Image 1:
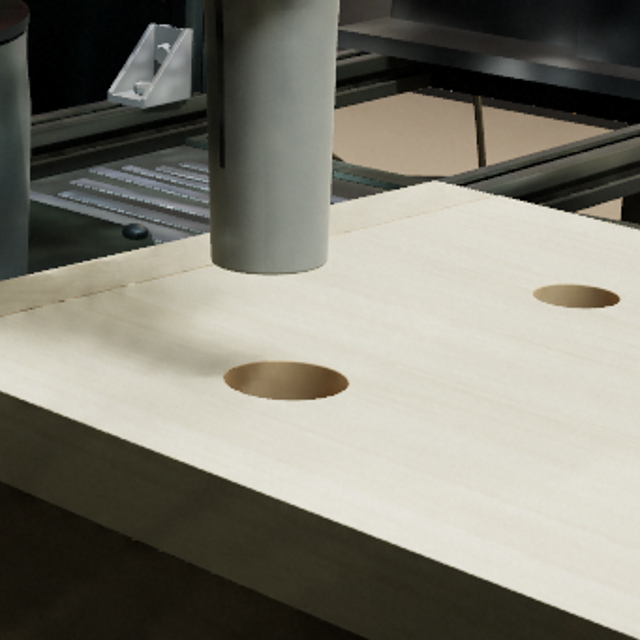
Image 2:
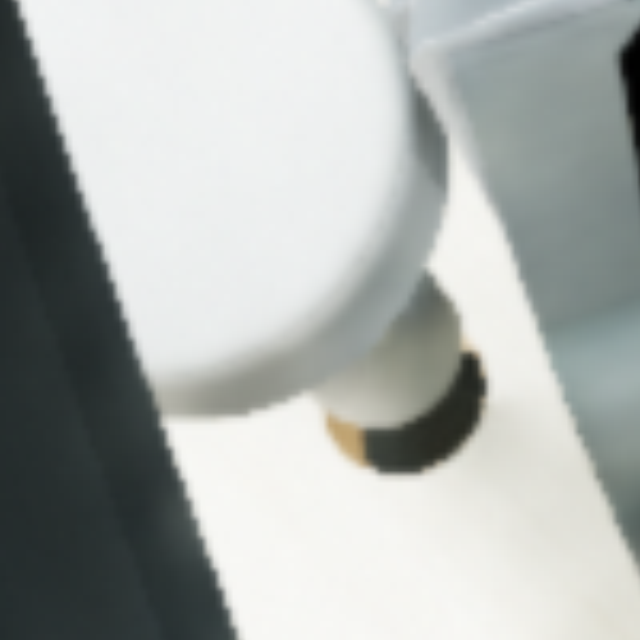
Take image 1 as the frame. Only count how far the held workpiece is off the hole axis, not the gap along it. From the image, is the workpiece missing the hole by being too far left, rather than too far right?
Yes

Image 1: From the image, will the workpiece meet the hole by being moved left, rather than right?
No

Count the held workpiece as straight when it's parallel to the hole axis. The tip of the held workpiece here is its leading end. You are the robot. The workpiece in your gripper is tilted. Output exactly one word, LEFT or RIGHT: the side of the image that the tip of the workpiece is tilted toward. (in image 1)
RIGHT
